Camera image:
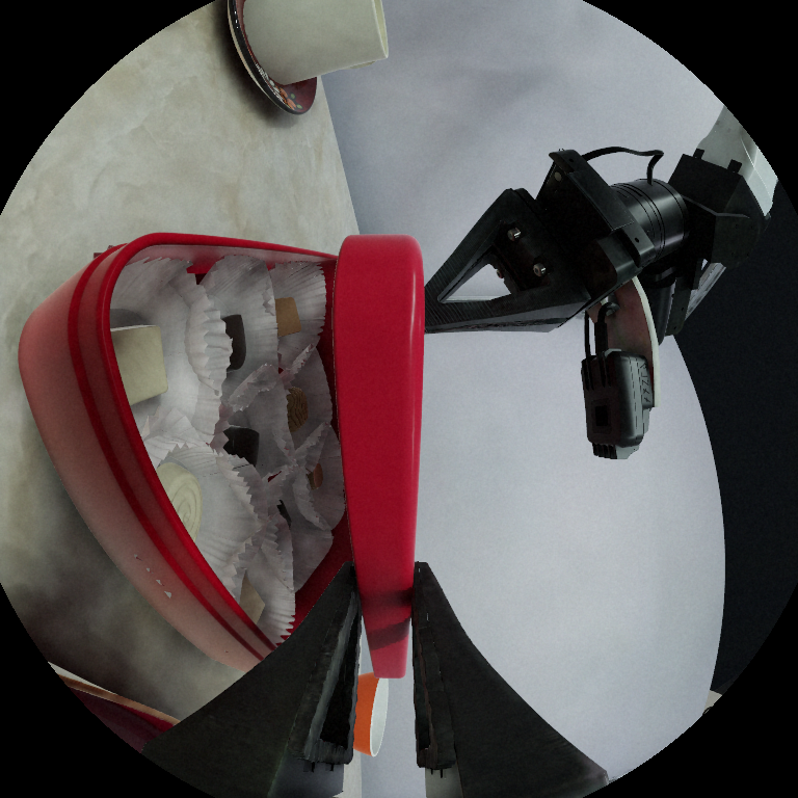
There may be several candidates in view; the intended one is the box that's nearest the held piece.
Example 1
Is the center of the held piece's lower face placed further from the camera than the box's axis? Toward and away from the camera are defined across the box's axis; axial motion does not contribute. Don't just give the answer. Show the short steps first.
Leading end at [377, 449], box at [333, 450]
Gap along the axis ≈ 17.3 mm
Pushed straight on, it lands at [346, 448]
Its miss has a component of 12.8 px further from the camera
Scale that way ≈ 0.59 px/mm
Offset = 12.8 / 0.59 = 21.7 mm
Answer: yes
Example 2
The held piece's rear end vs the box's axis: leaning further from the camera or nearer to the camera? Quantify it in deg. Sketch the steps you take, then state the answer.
If it were straight, the held piece would be seen about 80° from end-on
It's seen about 86° from end-on
Its rear end leans 86 - 80 = 6° further from the camera, so its leading end points nearer to the camera
Answer: further, 6°
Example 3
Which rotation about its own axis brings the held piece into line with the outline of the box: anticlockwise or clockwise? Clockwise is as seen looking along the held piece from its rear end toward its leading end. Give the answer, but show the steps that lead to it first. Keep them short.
Across its leading end, its midline runs from [375, 264] to [382, 561]
Matched to the box, that would run from [374, 264] to [382, 557]
So it's rolled about 2° clockwise
Answer: anticlockwise
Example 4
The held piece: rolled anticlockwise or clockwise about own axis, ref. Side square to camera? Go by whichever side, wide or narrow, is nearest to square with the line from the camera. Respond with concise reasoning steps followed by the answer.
Across its leading end, its midline runs from [375, 264] to [382, 561]
Square to the camera, that would run from [381, 291] to [378, 607]
So it's rolled about 30° anticlockwise
Answer: anticlockwise
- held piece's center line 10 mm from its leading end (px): [396, 449]
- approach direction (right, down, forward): [-0.99, 0.02, 0.11]
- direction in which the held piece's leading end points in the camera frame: [-1.00, -0.01, 0.00]
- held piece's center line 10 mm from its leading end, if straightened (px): [396, 449]
